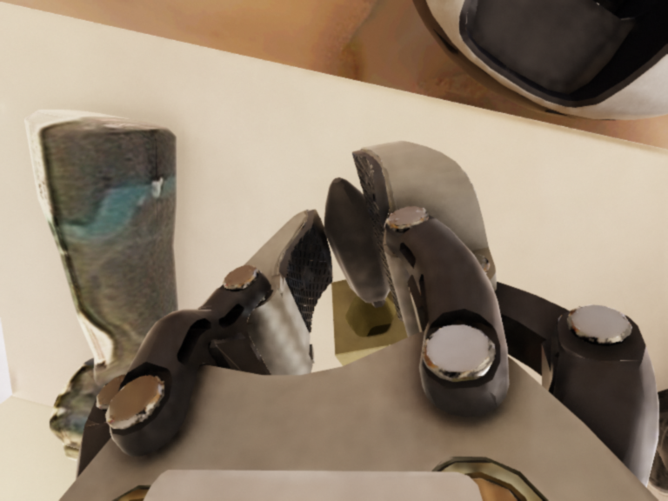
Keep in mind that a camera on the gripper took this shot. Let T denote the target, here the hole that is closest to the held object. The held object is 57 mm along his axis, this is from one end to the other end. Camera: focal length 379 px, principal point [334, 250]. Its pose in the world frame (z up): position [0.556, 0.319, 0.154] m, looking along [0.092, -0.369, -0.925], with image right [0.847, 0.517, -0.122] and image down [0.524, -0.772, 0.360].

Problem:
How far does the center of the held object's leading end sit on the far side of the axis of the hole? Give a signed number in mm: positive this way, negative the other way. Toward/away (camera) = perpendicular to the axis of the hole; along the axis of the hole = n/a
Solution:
0.2
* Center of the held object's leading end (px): [378, 302]
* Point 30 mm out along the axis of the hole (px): [351, 272]
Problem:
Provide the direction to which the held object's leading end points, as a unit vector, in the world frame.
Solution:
[0.69, -0.64, -0.33]
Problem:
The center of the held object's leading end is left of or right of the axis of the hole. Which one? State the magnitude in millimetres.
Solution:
Right, 4.9 mm
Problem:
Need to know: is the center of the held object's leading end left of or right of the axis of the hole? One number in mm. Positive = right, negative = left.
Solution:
4.9
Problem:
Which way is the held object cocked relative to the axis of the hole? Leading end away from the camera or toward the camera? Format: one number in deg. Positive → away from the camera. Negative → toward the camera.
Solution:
-11.5
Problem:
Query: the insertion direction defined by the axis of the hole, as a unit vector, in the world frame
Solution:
[0.63, -0.58, -0.51]
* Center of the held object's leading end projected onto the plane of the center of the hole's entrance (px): [381, 308]
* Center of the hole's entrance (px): [370, 313]
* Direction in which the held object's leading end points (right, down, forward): [0.30, 0.74, 0.60]
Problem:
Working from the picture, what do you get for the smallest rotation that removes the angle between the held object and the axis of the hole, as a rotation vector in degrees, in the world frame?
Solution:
[8, 9, 0]
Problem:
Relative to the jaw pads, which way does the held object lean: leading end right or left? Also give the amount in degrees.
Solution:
Right, 0.2°
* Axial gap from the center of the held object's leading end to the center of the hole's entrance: 4.7 mm
